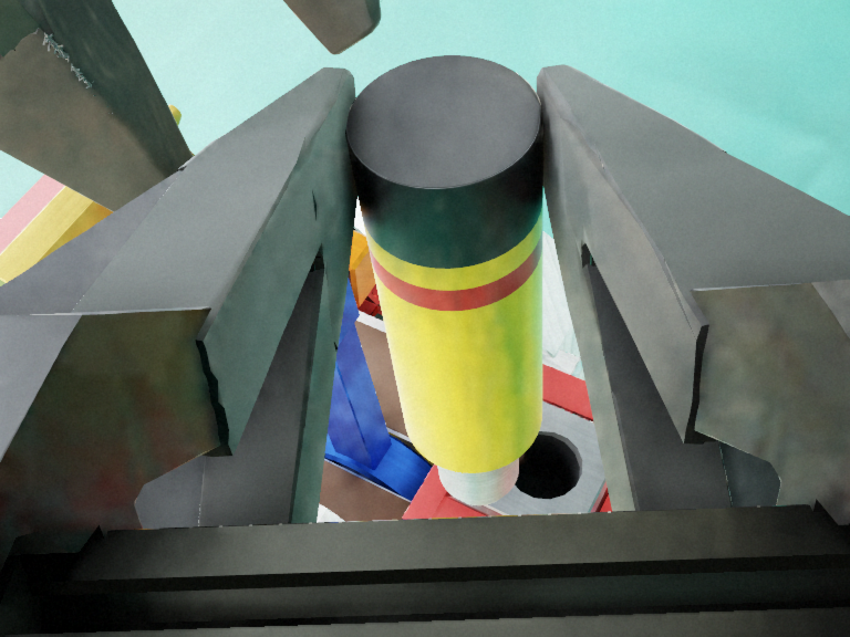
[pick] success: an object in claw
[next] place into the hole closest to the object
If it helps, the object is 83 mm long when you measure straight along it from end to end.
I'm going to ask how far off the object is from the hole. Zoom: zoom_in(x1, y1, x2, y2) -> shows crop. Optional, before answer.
zoom_in(160, 137, 660, 637)
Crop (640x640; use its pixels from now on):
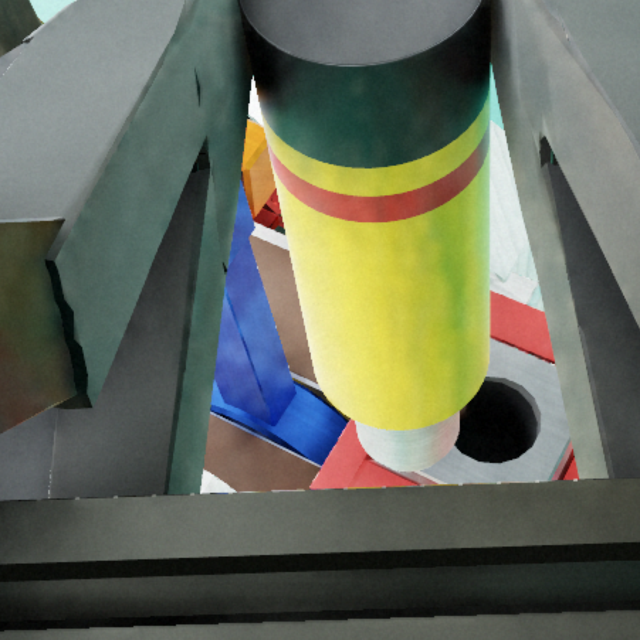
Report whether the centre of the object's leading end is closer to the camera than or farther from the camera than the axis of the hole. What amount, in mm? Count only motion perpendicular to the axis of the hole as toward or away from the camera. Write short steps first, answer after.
Leading end at x=409, y=433, hole at x=492, y=419
Gap along the axis ≈ 19.0 mm
Pushed straight in, it lands at x=417, y=488
Its miss has a component of 64.0 px closer to the camera
Scale that way ≈ 6.09 px/mm
Offset = 64.0 / 6.09 = 10.5 mm
Final answer: 10.5 mm closer
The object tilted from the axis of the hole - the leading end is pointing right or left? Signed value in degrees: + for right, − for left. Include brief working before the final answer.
Leading end at x=409, y=433
50 mm back along its center line: x=386, y=209
If it were straight, that would be at x=377, y=228
The difference has a component of 10.1 px right
At about 9.43 px/mm, that's 10.1 / 9.43 = 1.1 mm
Its tail end leans asin(1.1 / 50) = 1° that way, so its leading end points left
Final answer: -1
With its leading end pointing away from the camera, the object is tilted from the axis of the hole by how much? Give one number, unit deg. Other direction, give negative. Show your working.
If it were straight, the object would be seen about 26° from end-on
It's seen about 28° from end-on
Its tail end leans 28 - 26 = 2° farther from the camera, so its leading end points closer to the camera
Final answer: -2
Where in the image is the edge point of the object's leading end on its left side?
x=362, y=436
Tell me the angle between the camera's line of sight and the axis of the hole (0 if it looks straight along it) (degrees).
26
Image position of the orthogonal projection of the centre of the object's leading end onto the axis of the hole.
x=490, y=359
